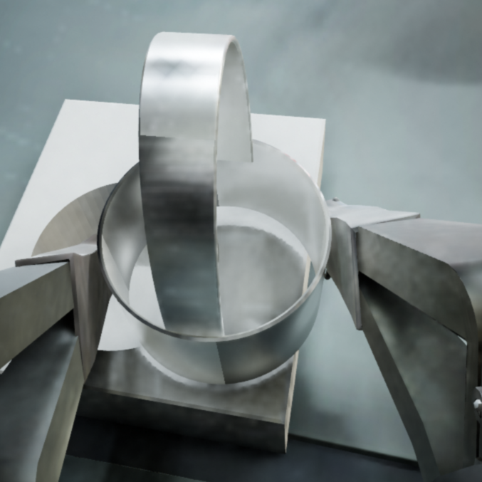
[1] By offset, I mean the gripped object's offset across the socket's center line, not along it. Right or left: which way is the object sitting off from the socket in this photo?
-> right
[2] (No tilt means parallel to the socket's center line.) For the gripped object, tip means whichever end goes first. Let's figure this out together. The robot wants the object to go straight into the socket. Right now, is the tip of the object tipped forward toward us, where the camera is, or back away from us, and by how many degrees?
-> Back away from us, 3.9 degrees.
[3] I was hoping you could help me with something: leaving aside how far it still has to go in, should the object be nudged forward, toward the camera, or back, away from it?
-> back
